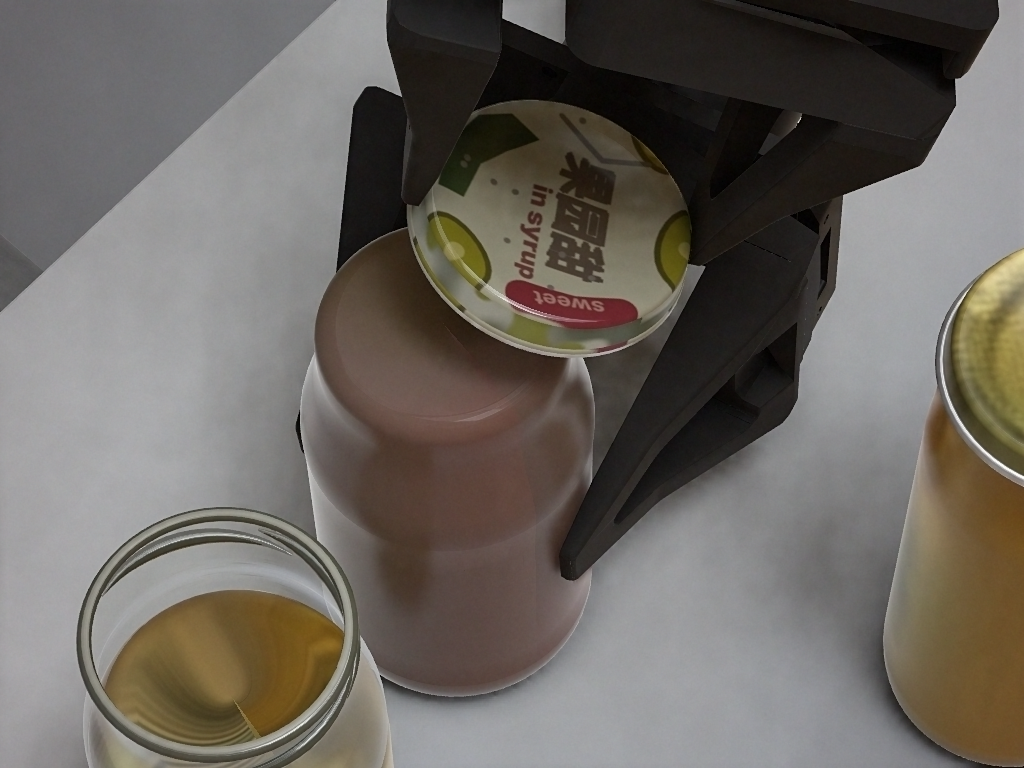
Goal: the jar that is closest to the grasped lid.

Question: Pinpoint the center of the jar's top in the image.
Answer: (442, 321)

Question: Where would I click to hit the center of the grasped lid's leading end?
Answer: (546, 237)

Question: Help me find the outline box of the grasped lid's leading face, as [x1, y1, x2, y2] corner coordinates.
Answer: [405, 120, 684, 360]

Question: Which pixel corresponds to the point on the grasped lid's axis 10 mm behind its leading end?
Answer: (560, 208)

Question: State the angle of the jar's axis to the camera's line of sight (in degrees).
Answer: 31

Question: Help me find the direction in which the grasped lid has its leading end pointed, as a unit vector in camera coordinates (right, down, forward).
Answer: [-0.28, 0.53, 0.80]

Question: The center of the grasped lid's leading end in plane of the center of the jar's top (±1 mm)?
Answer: No

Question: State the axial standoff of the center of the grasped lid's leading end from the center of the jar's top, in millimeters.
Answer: 18.4

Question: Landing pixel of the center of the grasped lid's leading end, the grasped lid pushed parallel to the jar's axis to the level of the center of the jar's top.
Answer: (546, 286)

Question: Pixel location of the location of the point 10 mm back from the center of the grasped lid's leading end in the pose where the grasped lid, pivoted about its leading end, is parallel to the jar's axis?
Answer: (546, 210)

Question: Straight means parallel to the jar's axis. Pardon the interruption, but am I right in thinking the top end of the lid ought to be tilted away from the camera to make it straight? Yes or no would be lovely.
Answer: No

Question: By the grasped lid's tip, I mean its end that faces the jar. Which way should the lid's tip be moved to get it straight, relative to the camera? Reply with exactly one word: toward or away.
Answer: away

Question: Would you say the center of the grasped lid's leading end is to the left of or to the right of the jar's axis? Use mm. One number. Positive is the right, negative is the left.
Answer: 21.6

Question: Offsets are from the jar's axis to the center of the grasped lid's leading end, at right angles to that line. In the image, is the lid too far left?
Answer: No

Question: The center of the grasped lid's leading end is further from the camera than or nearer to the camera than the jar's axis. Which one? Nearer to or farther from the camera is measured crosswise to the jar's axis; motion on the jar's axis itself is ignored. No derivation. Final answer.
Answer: Further

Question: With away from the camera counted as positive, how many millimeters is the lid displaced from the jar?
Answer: 8.0 mm

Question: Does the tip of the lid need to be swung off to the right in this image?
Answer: Yes.

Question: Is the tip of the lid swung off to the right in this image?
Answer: No.
